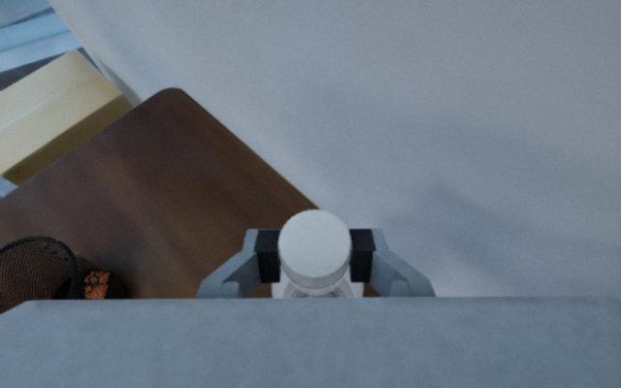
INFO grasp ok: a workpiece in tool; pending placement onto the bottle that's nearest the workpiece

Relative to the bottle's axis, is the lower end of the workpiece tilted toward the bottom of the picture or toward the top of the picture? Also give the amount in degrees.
down, 1°

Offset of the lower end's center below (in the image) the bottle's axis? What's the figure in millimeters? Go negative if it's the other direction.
4.4

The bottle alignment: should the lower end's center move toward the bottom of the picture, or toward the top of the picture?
up

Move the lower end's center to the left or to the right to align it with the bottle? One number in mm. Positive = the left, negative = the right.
0.0
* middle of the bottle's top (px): (316, 263)
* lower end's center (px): (315, 255)
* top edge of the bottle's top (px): (315, 234)
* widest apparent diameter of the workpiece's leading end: 69 px
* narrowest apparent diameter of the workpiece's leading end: 66 px
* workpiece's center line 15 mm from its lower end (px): (314, 244)
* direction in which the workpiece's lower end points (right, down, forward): [0.01, 0.46, 0.89]
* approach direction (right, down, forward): [0.03, 0.45, 0.89]

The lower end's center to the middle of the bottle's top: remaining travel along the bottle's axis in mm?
Unclear when looking along the axis: about 21 to 41 mm. A look from the side would settle it.
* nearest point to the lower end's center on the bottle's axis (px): (315, 246)
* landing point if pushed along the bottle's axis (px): (316, 271)
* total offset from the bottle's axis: 4.4 mm
